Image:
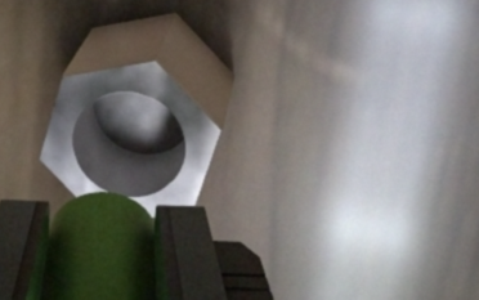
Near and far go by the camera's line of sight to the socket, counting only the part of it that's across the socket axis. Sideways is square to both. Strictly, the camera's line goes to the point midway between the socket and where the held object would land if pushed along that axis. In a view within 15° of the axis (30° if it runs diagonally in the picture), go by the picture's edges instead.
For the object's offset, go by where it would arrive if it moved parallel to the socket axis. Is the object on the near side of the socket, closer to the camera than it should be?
No
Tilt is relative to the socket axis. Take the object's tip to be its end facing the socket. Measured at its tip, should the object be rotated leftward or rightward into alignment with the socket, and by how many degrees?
Rightward, 11°
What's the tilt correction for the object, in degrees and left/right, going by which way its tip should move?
11° right
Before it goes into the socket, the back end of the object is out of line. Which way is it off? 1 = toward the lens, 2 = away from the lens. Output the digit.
2
